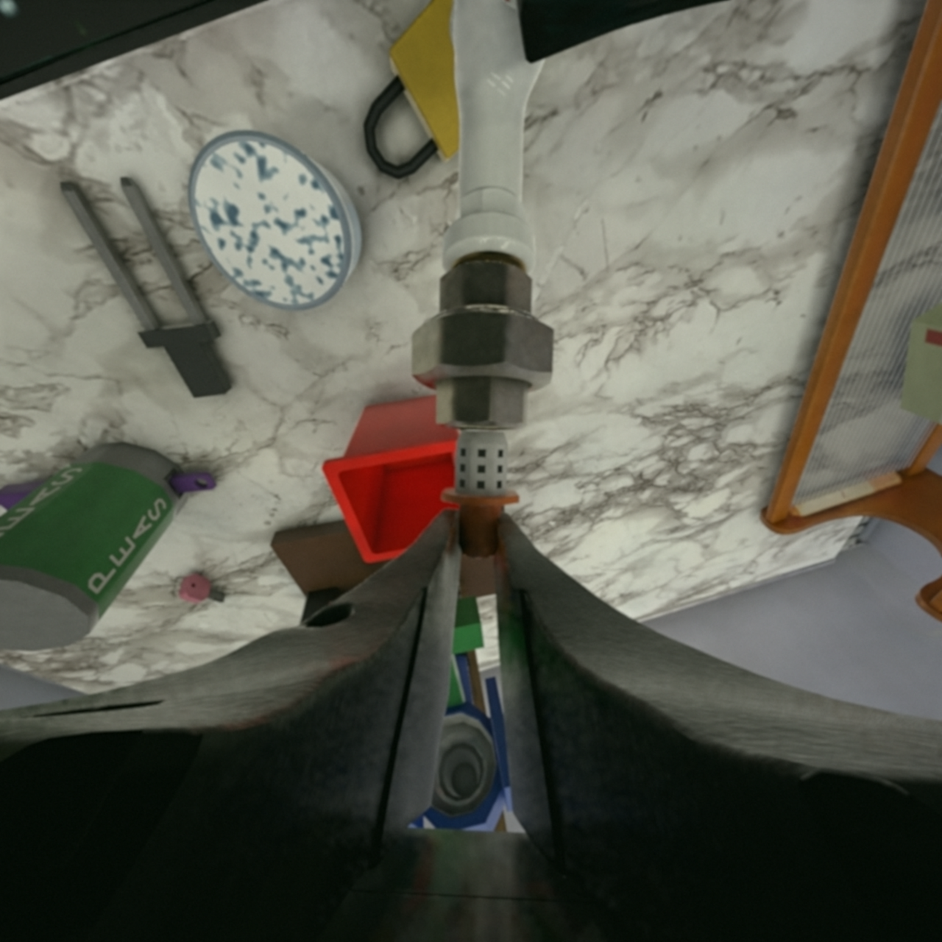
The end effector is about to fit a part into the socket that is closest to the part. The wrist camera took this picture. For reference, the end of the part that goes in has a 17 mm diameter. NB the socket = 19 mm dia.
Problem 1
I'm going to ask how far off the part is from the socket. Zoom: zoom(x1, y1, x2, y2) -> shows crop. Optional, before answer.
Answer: zoom(370, 400, 560, 590)
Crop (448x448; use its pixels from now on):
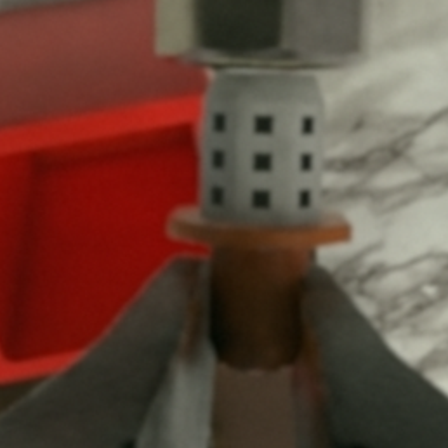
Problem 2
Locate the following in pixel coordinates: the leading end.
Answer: [264, 73]
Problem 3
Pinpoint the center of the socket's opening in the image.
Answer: [264, 64]
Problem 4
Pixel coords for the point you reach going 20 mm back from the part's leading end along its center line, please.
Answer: [260, 212]
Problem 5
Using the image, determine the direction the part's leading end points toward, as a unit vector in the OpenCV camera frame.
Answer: [0.03, -1.00, -0.09]
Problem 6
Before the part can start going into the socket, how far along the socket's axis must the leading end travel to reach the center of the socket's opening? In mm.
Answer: 1 mm
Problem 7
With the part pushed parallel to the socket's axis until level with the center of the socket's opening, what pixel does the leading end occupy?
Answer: [264, 69]
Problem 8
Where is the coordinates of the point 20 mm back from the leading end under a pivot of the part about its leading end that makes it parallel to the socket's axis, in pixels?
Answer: [261, 213]
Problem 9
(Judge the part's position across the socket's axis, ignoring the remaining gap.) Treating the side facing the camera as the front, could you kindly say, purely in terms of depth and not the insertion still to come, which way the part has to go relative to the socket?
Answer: Toward the front
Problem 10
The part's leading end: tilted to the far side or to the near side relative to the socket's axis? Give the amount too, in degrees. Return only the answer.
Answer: near side, 1.1 degrees
